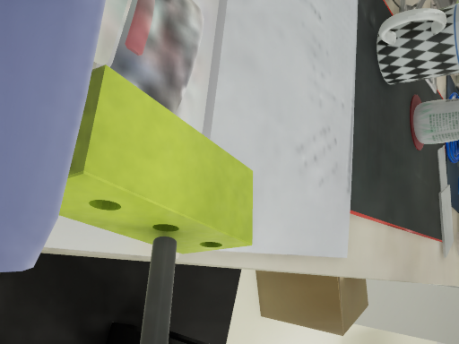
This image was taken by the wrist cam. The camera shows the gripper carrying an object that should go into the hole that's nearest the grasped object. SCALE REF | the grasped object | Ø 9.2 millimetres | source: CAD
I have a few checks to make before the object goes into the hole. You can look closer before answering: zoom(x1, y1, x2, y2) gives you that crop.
zoom(90, 190, 240, 340)
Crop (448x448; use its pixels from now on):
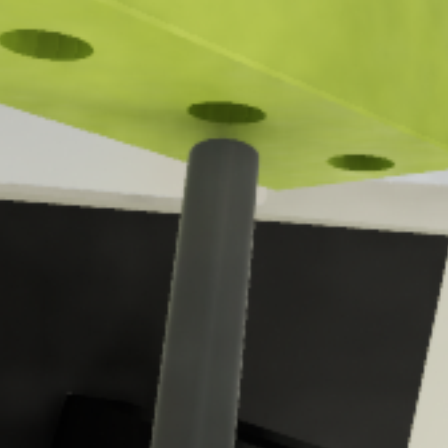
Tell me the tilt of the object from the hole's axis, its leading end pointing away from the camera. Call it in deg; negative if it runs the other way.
+12
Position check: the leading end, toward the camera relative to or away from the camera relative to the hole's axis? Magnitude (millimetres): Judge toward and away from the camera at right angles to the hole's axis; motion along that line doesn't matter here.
away, 8 mm
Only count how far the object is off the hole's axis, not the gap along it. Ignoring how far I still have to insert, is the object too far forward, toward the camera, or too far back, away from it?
It's too far back.
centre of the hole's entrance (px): [226, 113]
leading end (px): [225, 151]
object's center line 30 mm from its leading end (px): [198, 392]
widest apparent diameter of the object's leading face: 71 px
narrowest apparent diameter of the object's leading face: 30 px
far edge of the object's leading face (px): [223, 166]
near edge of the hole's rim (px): [227, 101]
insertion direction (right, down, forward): [0.03, -0.91, 0.41]
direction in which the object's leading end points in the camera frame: [0.00, -0.81, 0.59]
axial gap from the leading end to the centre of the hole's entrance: 3 mm
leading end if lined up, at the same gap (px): [224, 135]
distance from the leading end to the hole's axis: 8 mm
